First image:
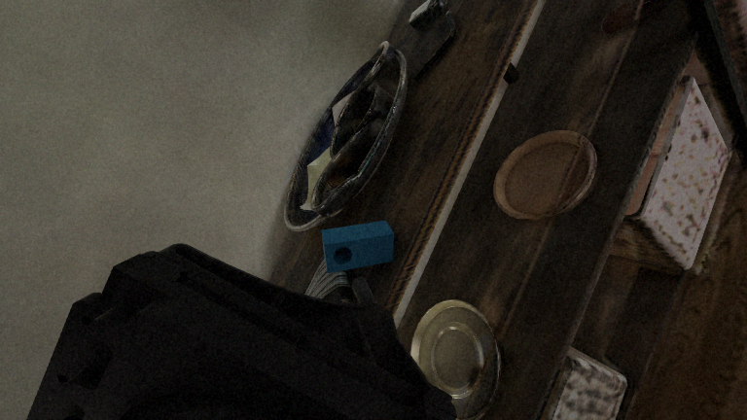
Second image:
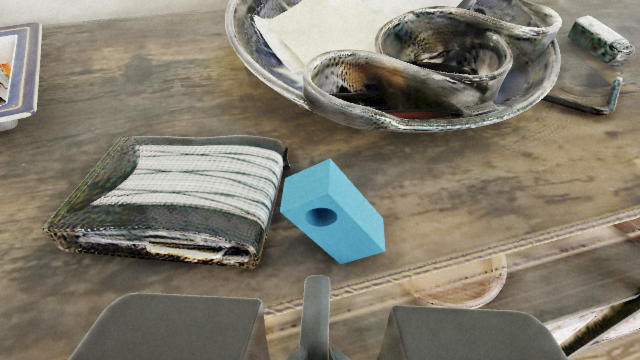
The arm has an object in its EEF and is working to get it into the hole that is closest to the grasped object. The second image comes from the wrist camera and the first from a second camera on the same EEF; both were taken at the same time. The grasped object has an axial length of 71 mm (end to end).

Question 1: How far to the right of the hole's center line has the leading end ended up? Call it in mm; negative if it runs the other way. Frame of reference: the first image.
4.9
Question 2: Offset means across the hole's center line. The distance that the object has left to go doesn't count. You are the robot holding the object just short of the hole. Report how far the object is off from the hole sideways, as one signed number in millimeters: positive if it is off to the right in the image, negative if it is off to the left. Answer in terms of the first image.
+4.9 mm
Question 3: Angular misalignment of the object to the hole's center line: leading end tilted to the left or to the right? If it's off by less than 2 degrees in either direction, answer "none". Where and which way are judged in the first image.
left
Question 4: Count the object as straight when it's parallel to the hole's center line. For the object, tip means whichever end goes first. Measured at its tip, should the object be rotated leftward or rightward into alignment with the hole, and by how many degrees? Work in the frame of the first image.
Rightward, 6°
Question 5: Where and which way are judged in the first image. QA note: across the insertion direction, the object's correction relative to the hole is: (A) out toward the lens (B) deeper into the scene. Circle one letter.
A
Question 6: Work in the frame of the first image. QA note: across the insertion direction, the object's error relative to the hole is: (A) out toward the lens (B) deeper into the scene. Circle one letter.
B
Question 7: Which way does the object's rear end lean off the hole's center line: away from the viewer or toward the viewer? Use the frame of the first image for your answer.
away
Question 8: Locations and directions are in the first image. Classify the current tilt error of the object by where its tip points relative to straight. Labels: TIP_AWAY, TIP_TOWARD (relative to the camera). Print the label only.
TIP_TOWARD
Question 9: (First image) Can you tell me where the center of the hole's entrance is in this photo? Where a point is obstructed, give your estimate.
(342,255)
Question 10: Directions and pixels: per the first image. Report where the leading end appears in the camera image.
(357,281)
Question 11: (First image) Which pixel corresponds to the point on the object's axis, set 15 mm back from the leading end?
(365,297)
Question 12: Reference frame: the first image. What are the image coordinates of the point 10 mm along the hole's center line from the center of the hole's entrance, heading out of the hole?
(345,263)
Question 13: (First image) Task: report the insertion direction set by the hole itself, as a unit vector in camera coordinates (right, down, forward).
[-0.26, -0.44, 0.86]
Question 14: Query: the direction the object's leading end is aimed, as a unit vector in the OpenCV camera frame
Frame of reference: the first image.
[-0.39, -0.50, 0.78]
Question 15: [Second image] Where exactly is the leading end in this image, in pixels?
(317,277)
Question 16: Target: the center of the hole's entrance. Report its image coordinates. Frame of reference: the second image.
(320,217)
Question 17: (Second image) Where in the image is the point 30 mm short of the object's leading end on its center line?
(313,350)
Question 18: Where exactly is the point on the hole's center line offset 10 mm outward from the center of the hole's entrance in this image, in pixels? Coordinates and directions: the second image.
(319,234)
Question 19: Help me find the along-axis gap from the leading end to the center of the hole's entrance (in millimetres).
28.2 mm
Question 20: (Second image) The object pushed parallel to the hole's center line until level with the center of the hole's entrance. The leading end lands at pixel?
(321,225)
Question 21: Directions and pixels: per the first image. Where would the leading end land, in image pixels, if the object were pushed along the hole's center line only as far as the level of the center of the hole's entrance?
(350,258)
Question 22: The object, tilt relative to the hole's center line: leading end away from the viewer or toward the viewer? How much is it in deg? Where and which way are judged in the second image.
toward, 9 degrees
